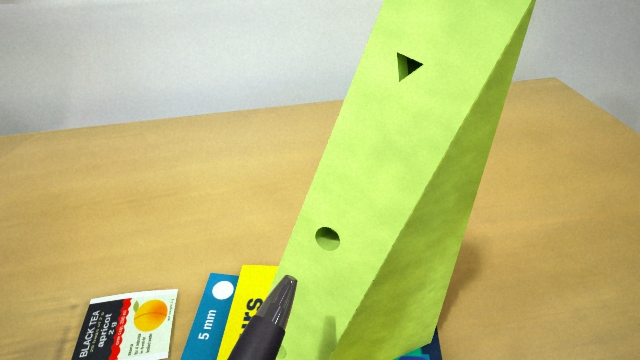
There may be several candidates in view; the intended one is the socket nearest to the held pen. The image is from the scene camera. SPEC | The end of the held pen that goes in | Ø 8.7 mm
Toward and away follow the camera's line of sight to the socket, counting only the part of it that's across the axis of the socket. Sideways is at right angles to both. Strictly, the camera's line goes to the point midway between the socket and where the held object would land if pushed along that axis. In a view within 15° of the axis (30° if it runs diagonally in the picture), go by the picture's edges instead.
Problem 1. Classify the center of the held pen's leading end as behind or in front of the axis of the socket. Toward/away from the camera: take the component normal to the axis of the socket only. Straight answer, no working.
In front

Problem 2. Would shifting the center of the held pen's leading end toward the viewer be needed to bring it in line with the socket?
No

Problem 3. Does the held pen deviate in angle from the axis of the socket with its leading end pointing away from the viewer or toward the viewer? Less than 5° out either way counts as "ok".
Toward

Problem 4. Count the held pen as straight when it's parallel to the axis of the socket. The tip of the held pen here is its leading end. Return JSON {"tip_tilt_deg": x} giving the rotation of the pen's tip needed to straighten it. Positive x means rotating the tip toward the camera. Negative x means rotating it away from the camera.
{"tip_tilt_deg": -26.7}

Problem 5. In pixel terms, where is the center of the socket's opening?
x=327, y=239

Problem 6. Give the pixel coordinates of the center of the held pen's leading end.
x=291, y=277

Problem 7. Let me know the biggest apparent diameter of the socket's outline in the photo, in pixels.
27 px

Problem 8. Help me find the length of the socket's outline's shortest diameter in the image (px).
21 px

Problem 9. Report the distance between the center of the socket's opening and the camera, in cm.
14.5 cm

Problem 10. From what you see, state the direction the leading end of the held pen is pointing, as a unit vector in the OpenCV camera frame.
[0.39, -0.74, 0.54]

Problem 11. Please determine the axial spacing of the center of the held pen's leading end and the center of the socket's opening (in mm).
32.4 mm

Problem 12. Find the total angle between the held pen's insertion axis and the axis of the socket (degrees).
29.4°
